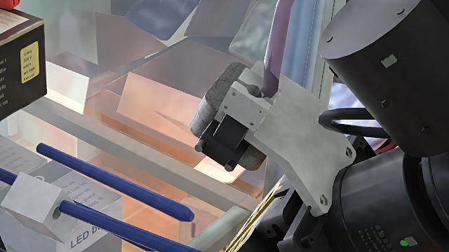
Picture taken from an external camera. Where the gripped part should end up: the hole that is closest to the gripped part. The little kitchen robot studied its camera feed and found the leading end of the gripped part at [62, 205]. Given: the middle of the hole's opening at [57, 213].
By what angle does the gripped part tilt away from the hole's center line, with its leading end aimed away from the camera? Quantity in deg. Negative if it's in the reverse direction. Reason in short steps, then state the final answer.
If it were straight, the gripped part would be seen about 61° from end-on
It's seen about 65° from end-on
Its back end leans 65 - 61 = 4° away from the camera, so its leading end points towards the camera
So: -4
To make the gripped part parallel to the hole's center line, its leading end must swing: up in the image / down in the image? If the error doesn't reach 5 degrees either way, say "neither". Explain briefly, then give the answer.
Leading end at [62, 205]
50 mm back along its center line: [134, 234]
If it were straight, that would be at [131, 235]
The difference has a component of 2.0 px up in the image
At about 1.72 px/mm, that's 2.0 / 1.72 = 1.2 mm
Its back end leans asin(1.2 / 50) = 1° that way, so its leading end points down in the image
So: neither
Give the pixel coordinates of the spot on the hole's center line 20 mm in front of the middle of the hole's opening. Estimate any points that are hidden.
[84, 224]
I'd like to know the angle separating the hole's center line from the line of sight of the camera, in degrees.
60 degrees
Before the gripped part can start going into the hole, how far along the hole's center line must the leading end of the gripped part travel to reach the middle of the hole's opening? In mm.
2.2 mm
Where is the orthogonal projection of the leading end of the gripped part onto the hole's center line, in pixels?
[59, 214]
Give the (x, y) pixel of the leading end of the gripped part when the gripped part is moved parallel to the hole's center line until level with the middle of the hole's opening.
[59, 204]
